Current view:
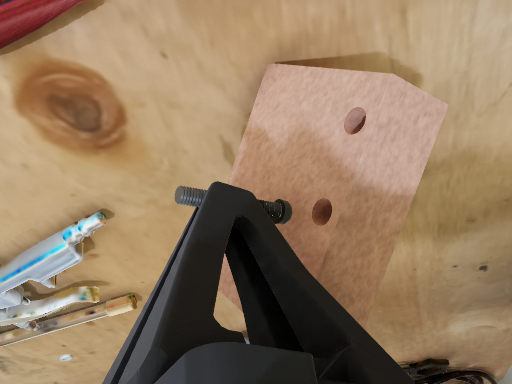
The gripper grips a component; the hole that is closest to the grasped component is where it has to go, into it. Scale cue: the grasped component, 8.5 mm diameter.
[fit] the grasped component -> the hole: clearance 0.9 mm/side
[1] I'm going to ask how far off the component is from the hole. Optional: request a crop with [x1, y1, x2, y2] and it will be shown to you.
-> [240, 160, 340, 260]
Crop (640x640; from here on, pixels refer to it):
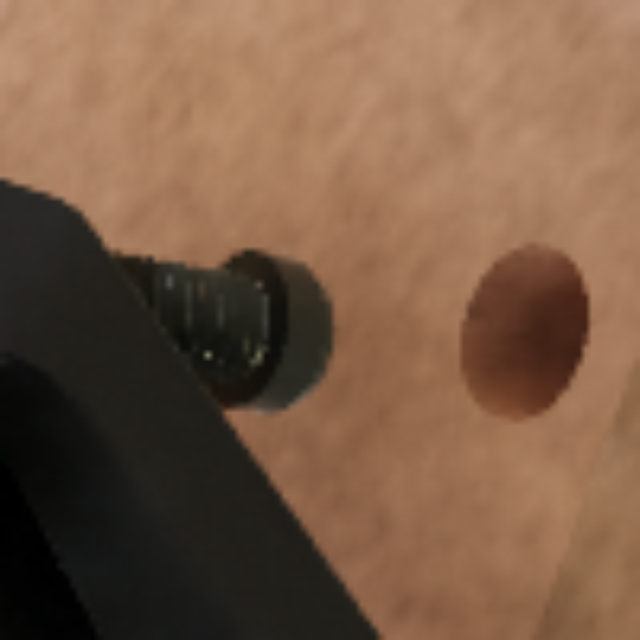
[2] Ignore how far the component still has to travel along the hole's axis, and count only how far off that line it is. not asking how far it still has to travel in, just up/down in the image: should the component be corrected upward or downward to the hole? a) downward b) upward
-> b
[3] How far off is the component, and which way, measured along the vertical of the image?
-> 4 mm toward the bottom
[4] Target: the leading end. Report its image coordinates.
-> (300, 339)
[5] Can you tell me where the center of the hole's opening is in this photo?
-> (523, 332)
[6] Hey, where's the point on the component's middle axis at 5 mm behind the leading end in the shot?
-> (225, 326)
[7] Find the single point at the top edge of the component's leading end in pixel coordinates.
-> (316, 262)
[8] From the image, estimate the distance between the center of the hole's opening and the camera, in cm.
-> 18.4 cm
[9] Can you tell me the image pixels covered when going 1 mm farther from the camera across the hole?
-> 12.0
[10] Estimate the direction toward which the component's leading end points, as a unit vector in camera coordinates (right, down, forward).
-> [0.83, 0.16, 0.53]
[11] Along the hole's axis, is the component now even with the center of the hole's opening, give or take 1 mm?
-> No
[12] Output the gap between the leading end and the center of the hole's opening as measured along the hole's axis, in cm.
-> 1.7 cm
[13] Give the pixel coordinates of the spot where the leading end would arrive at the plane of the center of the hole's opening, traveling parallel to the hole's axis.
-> (524, 397)
